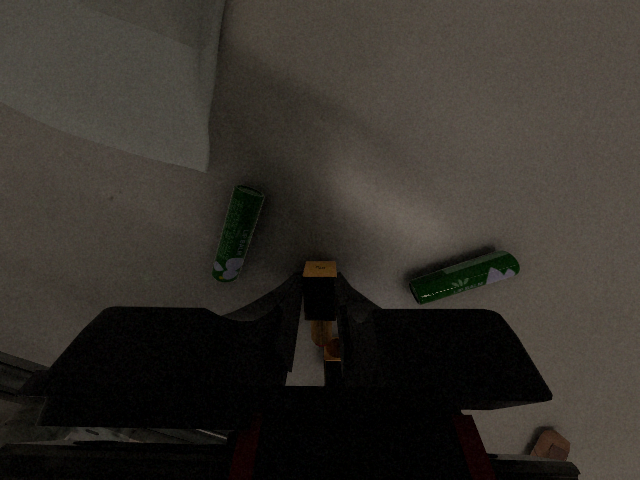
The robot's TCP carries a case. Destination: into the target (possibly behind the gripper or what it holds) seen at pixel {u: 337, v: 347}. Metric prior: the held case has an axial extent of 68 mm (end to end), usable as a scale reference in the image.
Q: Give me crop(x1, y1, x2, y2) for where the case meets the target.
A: crop(260, 260, 380, 380)
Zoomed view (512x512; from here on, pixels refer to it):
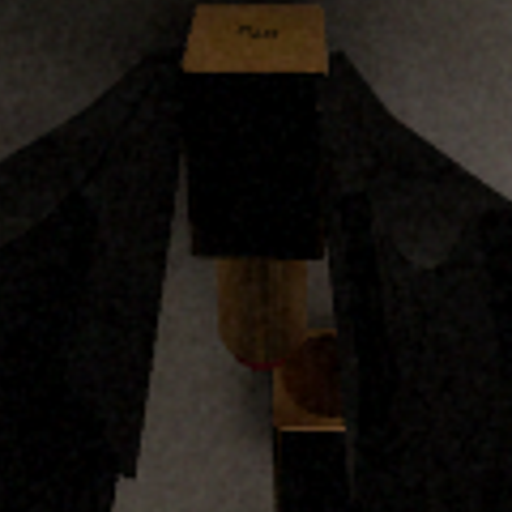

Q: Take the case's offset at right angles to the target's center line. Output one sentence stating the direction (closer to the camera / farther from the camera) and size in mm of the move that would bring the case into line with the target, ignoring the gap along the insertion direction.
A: Move it 2.3 mm farther from the camera.

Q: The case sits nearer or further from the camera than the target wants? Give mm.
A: Nearer, 2.3 mm.

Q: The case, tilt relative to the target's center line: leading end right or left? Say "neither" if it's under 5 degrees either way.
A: neither

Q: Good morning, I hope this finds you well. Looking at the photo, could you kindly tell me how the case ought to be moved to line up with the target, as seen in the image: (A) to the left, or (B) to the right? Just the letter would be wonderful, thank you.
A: B
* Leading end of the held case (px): [262, 344]
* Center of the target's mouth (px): [329, 373]
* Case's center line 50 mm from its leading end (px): [258, 126]
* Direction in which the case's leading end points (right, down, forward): [0.02, 0.94, 0.35]
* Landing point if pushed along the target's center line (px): [263, 382]
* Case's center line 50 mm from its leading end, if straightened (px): [256, 124]
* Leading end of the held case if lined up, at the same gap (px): [330, 336]
